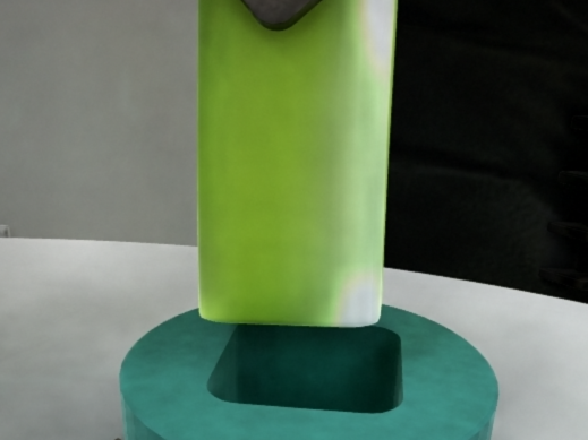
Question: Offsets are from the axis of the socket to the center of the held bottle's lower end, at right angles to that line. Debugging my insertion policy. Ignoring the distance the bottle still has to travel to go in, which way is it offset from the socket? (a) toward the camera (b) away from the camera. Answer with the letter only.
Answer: b
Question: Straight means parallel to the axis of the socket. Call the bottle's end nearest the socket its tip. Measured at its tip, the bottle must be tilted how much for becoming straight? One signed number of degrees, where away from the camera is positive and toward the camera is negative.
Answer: +12°
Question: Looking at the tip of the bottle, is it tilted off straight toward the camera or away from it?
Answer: Toward
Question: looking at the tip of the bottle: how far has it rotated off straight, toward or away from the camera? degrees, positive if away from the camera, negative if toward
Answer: -12°
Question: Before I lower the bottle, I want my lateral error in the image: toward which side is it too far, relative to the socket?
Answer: The left.
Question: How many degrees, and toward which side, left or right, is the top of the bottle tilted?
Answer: 2 degrees, left
